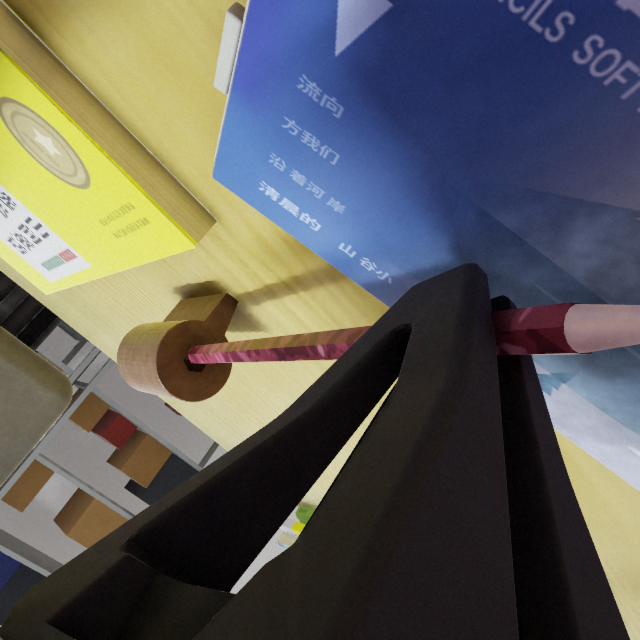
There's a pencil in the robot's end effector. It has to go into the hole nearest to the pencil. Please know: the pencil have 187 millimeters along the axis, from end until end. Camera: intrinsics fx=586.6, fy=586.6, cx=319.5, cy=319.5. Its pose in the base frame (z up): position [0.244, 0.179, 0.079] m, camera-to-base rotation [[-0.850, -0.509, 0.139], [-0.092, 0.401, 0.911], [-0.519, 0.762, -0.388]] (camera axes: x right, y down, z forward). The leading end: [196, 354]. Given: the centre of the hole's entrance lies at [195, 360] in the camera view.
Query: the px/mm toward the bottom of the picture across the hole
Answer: 2.7

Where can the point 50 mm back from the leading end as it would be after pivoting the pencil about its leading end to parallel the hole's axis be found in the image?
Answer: [263, 358]

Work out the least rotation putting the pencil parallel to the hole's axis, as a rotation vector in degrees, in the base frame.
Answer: [2, -1, -7]

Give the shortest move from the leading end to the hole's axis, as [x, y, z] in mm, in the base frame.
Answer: [-1.8, 1.3, 1.2]

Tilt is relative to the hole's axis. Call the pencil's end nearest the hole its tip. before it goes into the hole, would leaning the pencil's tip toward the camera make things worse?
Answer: no

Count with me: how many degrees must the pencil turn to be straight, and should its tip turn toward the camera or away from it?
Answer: 7 degrees, toward the camera.

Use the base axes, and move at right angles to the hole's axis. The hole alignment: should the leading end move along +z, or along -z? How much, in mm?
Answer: +z, 1 mm

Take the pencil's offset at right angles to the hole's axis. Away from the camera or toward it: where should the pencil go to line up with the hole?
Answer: Away from it

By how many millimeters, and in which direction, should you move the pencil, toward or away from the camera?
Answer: 1 mm away from the camera

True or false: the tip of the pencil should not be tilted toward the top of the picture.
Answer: False

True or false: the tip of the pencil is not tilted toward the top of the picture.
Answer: True

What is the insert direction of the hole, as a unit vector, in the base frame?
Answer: [0.59, 0.81, 0.00]
